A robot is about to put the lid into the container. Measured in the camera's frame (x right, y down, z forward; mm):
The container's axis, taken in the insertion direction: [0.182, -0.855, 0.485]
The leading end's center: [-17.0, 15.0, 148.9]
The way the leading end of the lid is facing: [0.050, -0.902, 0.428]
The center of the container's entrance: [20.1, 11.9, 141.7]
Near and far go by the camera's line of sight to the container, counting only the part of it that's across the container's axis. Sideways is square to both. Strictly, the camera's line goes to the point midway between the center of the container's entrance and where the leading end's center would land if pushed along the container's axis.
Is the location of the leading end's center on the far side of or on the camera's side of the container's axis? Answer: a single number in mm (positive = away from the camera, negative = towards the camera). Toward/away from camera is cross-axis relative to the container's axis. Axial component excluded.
10.3

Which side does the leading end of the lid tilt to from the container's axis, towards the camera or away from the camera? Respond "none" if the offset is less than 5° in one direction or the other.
none

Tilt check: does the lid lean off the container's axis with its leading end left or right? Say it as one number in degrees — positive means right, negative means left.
-8

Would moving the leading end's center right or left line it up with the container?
Right
